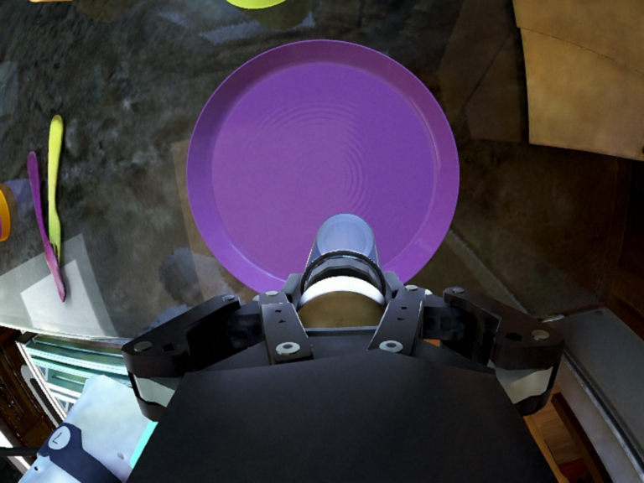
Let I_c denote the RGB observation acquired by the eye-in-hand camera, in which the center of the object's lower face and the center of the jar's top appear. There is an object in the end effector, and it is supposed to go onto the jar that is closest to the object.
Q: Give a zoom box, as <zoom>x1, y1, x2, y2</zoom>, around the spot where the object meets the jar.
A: <zoom>270, 200, 430, 360</zoom>
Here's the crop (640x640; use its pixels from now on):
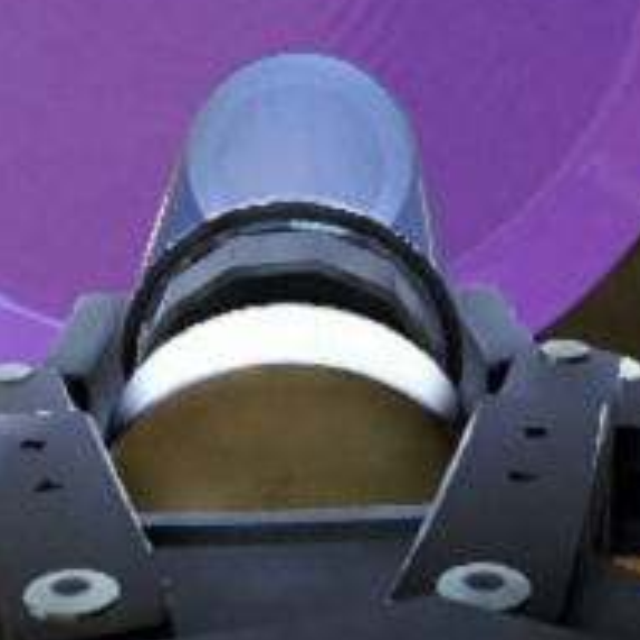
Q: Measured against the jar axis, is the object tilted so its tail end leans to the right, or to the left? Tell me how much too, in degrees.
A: right, 0.9°
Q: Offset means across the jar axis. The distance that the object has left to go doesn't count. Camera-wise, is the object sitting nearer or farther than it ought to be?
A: farther
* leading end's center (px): (288, 473)
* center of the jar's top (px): (289, 404)
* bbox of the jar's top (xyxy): [134, 259, 446, 531]
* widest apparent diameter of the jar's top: 312 px
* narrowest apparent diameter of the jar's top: 271 px
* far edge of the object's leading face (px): (281, 618)
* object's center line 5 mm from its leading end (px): (288, 497)
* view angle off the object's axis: 32.7°
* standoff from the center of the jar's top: 6.5 mm
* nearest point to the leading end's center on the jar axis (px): (288, 432)
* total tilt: 0.9°
